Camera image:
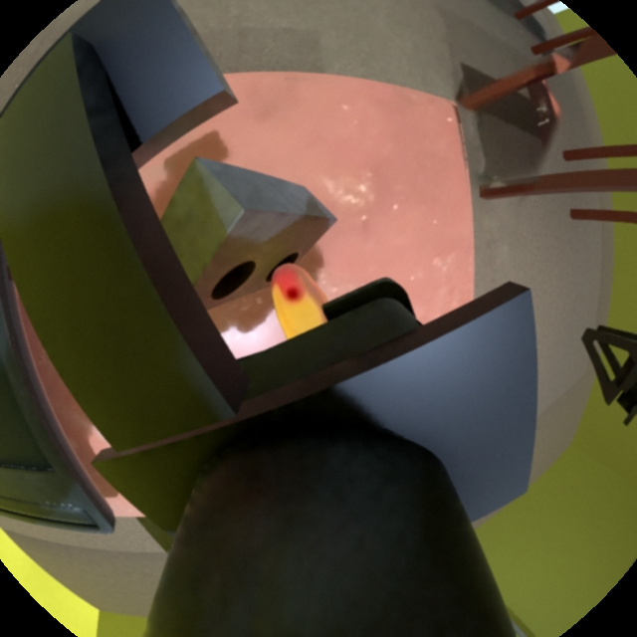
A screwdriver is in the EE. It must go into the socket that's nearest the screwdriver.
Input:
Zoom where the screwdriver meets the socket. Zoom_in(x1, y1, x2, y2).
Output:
zoom_in(220, 190, 340, 310)
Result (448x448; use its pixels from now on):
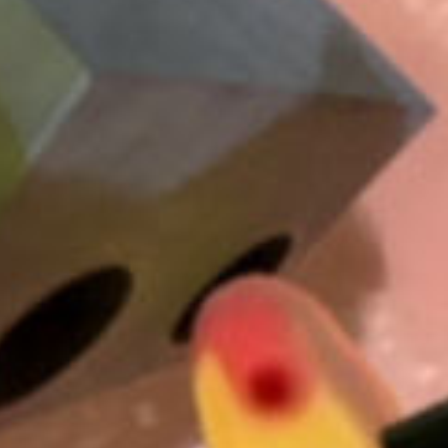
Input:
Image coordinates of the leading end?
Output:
(233, 289)
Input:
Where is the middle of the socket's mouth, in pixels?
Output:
(232, 290)
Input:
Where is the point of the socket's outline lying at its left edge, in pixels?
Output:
(172, 344)
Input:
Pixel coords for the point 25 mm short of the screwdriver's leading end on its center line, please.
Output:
(303, 437)
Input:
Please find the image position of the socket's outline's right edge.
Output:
(293, 236)
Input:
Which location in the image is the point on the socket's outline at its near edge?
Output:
(217, 273)
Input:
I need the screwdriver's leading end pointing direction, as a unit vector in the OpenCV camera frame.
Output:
[-0.43, -0.88, 0.18]
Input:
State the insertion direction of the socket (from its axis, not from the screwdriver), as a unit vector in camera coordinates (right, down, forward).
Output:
[-0.66, -0.75, 0.03]
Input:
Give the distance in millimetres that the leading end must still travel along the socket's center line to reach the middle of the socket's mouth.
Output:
1.0 mm
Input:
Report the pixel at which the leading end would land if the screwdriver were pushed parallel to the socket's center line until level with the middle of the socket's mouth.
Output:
(228, 284)
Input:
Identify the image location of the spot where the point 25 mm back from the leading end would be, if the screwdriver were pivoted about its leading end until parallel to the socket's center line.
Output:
(344, 415)
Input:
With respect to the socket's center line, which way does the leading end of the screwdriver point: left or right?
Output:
Right
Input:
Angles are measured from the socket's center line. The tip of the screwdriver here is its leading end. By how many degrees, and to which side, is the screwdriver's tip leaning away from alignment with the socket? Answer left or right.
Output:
15 degrees, right
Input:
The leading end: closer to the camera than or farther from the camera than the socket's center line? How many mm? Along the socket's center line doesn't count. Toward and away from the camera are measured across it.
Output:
Can't tell exactly from this view: probably between 11.0 mm closer and 2.0 mm closer. I'd look again from closer, or from another side.
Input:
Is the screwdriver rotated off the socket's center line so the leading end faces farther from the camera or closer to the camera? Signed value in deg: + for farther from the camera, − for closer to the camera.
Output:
9
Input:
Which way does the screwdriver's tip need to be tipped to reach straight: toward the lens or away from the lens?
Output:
Toward the lens, by 9°.
